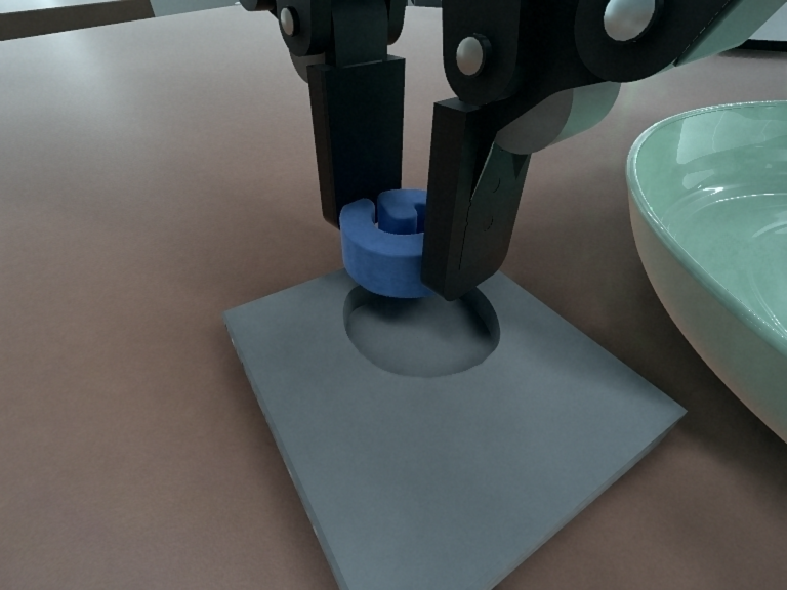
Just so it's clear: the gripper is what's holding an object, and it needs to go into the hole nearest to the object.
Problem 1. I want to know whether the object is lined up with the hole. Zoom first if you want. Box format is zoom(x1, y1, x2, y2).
zoom(210, 190, 550, 530)
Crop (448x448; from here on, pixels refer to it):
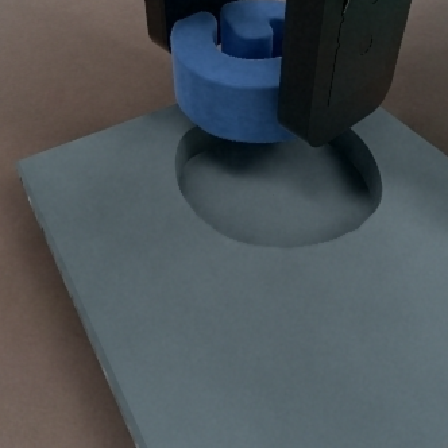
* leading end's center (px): [254, 92]
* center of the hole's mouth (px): [275, 166]
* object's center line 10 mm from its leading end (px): [256, 47]
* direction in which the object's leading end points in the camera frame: [-0.01, 0.76, 0.65]
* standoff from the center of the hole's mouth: 2.4 mm
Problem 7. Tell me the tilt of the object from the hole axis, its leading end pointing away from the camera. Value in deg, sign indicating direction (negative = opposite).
-1
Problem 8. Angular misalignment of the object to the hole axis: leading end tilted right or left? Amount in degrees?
0°
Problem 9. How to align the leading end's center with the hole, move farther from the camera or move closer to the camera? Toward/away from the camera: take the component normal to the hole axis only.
closer
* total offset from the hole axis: 18.4 mm
